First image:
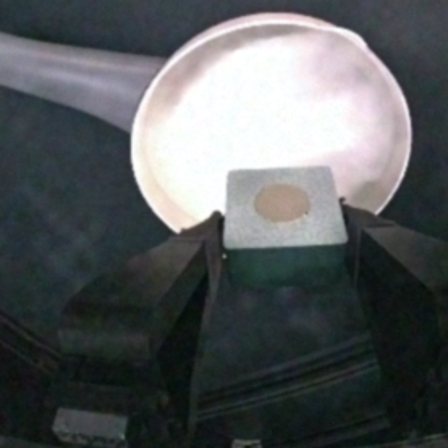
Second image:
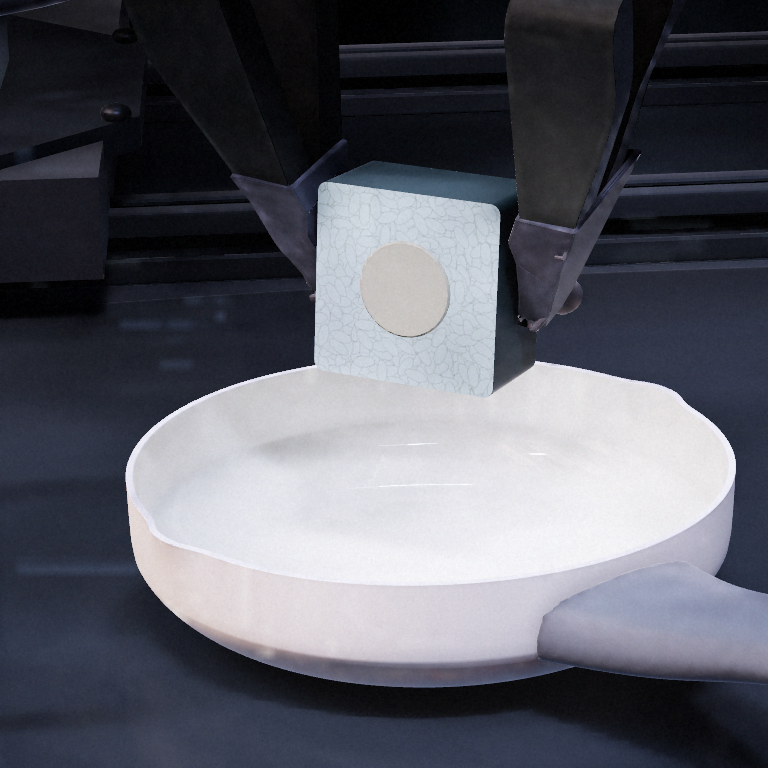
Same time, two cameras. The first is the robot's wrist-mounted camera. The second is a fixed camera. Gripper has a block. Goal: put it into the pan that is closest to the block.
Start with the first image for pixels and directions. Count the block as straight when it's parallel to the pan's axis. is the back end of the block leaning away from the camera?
yes
